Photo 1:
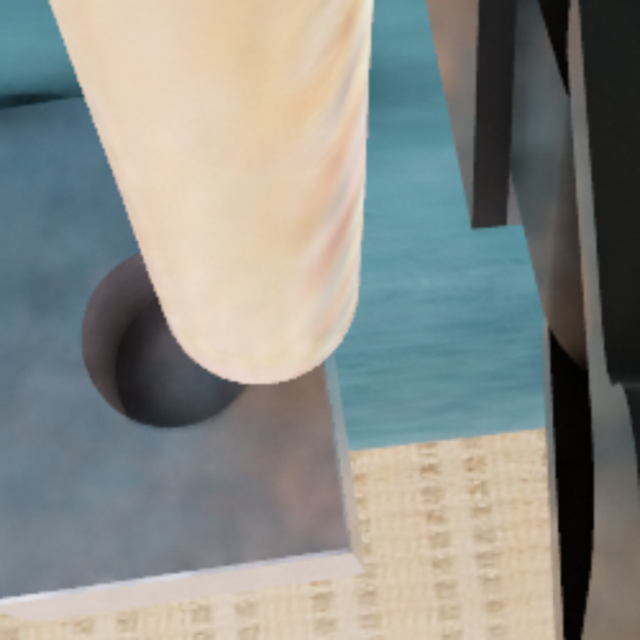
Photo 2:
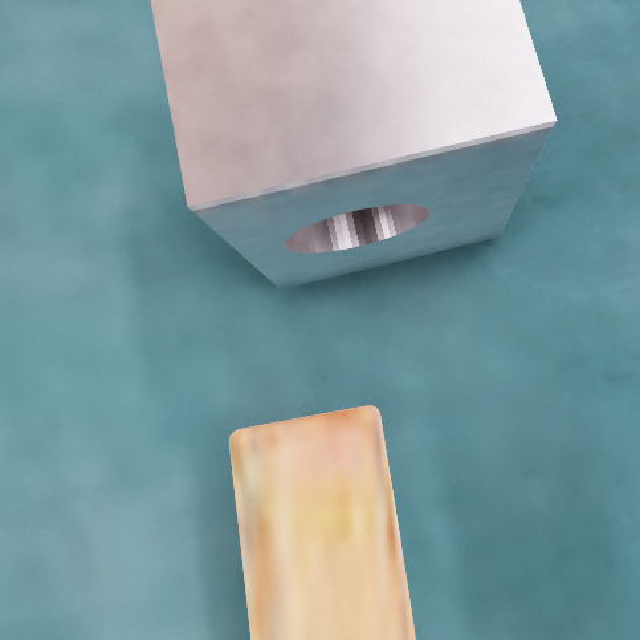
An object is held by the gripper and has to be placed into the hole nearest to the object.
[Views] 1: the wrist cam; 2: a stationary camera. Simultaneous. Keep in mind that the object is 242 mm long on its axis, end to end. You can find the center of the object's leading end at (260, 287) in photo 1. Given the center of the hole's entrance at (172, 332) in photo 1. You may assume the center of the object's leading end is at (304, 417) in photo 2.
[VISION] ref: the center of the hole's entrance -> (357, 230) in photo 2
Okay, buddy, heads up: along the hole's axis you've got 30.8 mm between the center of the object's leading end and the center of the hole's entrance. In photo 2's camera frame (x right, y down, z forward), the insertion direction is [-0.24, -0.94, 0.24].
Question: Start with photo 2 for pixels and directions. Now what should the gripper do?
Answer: Swing the object's tail end 3.7° to the right, pivoting on its leading end. Shift the object 16.5 mm to the right and 1.3 mm further from the camera. Then slide it straight in.
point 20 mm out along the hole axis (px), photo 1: (150, 304)
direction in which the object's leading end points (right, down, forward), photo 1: [0.04, 0.41, 0.91]
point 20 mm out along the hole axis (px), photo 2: (382, 334)
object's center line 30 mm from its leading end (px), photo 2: (330, 602)
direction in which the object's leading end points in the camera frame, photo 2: [-0.17, -0.96, 0.23]
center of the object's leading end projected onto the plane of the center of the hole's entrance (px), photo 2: (269, 247)
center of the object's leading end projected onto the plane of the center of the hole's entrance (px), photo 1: (282, 333)
